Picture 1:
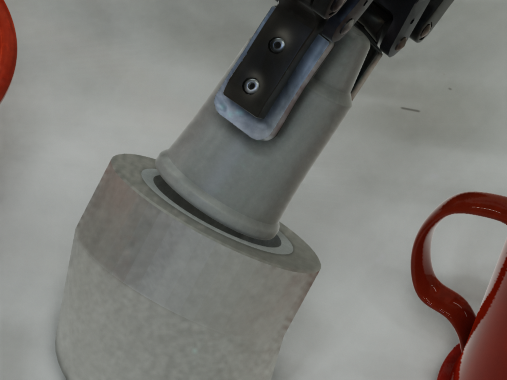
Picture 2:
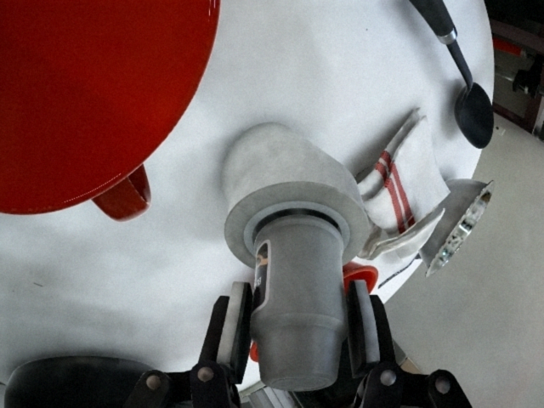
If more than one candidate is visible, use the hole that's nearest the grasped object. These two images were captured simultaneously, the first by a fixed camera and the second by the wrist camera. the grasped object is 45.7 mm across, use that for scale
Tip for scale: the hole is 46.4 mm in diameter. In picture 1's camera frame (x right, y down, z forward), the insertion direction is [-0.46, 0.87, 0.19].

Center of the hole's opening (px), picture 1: x=217, y=210
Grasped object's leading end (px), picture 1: x=213, y=200
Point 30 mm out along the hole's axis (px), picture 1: x=261, y=129
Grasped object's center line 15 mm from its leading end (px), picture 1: x=238, y=162
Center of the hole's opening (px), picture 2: x=297, y=240
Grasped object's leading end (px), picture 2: x=298, y=247
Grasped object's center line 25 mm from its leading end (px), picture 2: x=299, y=286
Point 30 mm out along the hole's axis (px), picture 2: x=298, y=291
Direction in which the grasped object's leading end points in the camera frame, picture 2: [0.05, -0.59, 0.80]
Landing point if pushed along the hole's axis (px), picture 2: x=298, y=243
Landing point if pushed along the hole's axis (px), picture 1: x=210, y=206

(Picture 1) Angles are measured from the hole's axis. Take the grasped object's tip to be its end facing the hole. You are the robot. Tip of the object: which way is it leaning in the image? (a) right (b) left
b

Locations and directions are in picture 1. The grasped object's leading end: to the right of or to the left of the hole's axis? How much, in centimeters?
0.27 cm left

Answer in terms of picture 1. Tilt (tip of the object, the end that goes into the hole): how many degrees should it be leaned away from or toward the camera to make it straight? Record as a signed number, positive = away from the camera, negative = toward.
-2°

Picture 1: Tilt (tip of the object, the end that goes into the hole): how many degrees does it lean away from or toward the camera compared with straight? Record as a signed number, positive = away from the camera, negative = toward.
2°

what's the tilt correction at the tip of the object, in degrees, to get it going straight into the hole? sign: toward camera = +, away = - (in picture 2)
+6°

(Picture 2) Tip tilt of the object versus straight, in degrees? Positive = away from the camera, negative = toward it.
+6°

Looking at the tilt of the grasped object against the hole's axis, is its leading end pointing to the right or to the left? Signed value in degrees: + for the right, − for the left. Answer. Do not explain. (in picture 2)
0
